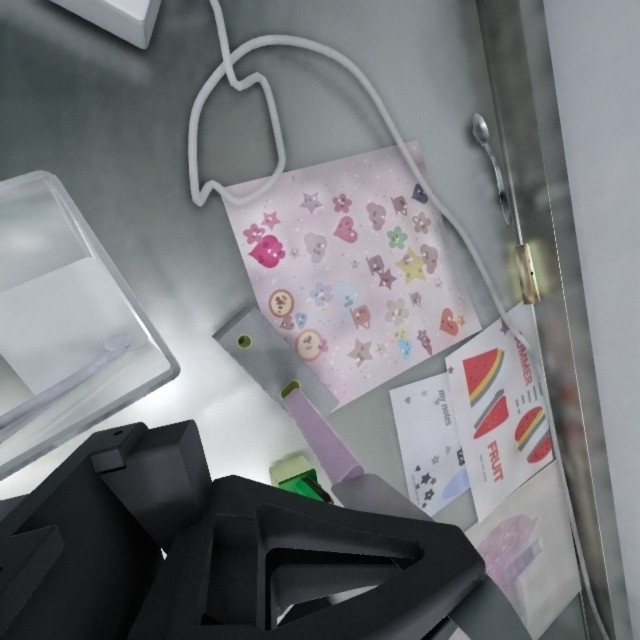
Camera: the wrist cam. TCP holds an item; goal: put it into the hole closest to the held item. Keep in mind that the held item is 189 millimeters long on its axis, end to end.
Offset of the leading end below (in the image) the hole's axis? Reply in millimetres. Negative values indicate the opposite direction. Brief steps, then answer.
Leading end at (291, 395), hole at (290, 390)
Gap along the axis ≈ 4.9 mm
Pushed straight in, it lands at (289, 394)
Its miss has a component of 3.6 px toward the bottom of the picture
Scale that way ≈ 1.35 px/mm
Offset = 3.6 / 1.35 = 2.7 mm
Final answer: 2.7

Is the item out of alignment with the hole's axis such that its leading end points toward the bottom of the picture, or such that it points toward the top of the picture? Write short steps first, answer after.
Leading end at (291, 395)
50 mm back along its center line: (311, 424)
If it were straight, that would be at (321, 417)
The difference has a component of 5.8 px toward the bottom of the picture
At about 1.7 px/mm, that's 5.8 / 1.7 = 3.4 mm
Its back end leans asin(3.4 / 50) = 4° that way, so its leading end points toward the top of the picture
Final answer: Up

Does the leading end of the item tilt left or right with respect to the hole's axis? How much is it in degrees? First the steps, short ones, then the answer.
Leading end at (291, 395)
50 mm back along its center line: (311, 424)
If it were straight, that would be at (321, 417)
The difference has a component of 9.4 px left
At about 1.59 px/mm, that's 9.4 / 1.59 = 5.9 mm
Its back end leans asin(5.9 / 50) = 7° that way, so its leading end points right
Final answer: 7° right
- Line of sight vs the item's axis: 23°
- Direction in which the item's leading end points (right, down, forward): [-0.31, -0.11, 0.94]
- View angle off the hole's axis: 24°
